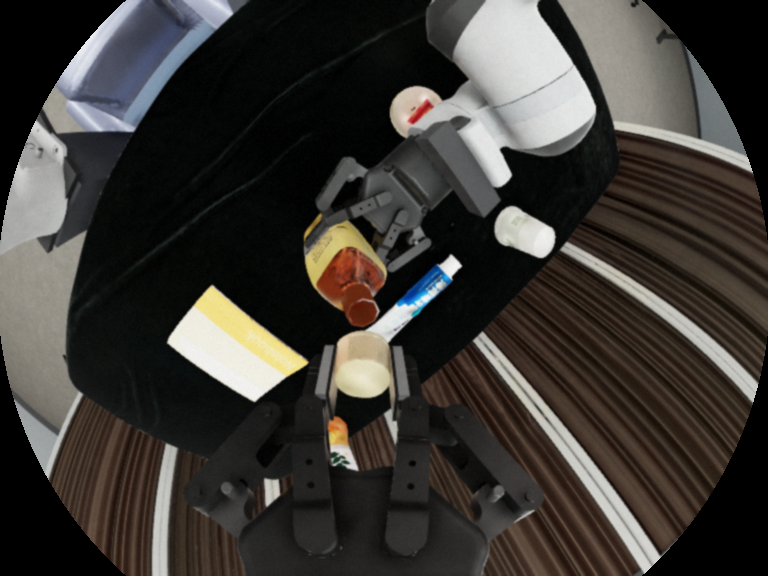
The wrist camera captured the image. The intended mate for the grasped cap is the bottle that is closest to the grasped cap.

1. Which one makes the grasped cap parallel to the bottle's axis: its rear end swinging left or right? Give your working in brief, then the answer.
Leading end at [363, 350]
20 mm back along its center line: [362, 373]
If it were straight, that would be at [371, 373]
The difference has a component of 8.2 px left
At about 1.86 px/mm, that's 8.2 / 1.86 = 4.4 mm
Its rear end leans asin(4.4 / 20) = 13° that way, so its leading end points right
So: right
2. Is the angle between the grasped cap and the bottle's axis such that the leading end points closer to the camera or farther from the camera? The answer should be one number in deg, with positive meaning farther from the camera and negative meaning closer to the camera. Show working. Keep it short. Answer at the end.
Leading end at [363, 350]
20 mm back along its center line: [362, 373]
If it were straight, that would be at [371, 373]
The difference has a component of 2.7 px closer to the camera
At about 1.23 px/mm, that's 2.7 / 1.23 = 2.2 mm
Its rear end leans asin(2.2 / 20) = 6° that way, so its leading end points farther from the camera
So: 6
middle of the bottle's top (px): [362, 313]
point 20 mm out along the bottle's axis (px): [369, 330]
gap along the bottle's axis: 37.1 mm
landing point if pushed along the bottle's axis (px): [351, 315]
